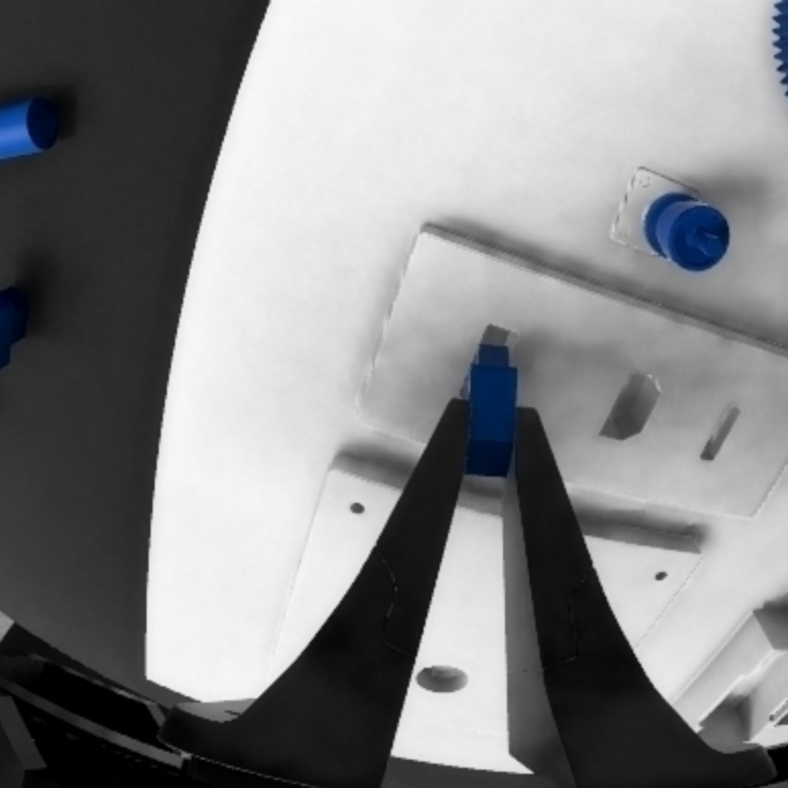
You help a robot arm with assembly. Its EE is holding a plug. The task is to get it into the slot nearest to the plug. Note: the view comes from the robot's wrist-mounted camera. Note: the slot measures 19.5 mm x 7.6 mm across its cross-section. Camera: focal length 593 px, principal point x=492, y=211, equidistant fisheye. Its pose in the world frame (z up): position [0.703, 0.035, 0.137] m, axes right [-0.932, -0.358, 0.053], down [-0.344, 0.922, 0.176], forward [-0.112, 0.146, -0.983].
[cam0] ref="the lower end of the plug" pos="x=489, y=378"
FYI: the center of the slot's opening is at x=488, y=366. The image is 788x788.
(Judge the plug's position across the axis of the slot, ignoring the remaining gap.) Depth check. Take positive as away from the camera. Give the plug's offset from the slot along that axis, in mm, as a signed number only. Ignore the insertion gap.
+2.0
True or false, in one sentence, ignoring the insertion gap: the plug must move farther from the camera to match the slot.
False, it must not move farther from the camera.
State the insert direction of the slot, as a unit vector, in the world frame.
[0.00, 0.00, -1.00]
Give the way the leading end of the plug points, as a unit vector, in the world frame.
[0.00, -0.18, -0.98]
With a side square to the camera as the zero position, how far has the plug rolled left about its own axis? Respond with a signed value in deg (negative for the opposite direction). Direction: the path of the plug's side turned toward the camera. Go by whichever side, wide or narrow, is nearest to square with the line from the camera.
-4.8
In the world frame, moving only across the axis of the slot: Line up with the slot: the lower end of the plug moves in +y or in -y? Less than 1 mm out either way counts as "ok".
-y
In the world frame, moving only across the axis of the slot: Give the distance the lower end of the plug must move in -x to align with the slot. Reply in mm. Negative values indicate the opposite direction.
-0.8
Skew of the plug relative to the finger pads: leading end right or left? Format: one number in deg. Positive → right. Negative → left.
0.0
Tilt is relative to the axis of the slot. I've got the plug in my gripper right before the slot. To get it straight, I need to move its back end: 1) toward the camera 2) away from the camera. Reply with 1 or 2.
1
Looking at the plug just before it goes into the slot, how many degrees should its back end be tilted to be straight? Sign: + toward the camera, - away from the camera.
+9.3°
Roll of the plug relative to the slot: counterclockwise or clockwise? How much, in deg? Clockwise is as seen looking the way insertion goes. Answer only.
Counterclockwise, 15.2°
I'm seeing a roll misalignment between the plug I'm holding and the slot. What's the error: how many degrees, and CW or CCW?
15.2° CCW
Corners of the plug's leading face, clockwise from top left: x=479, y=343, x=508, y=346, x=499, y=411, x=471, y=408
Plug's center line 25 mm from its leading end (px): x=487, y=454
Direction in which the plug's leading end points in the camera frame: [0.01, -0.34, 0.94]
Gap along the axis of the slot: 2.5 mm
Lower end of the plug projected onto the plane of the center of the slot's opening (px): x=489, y=374
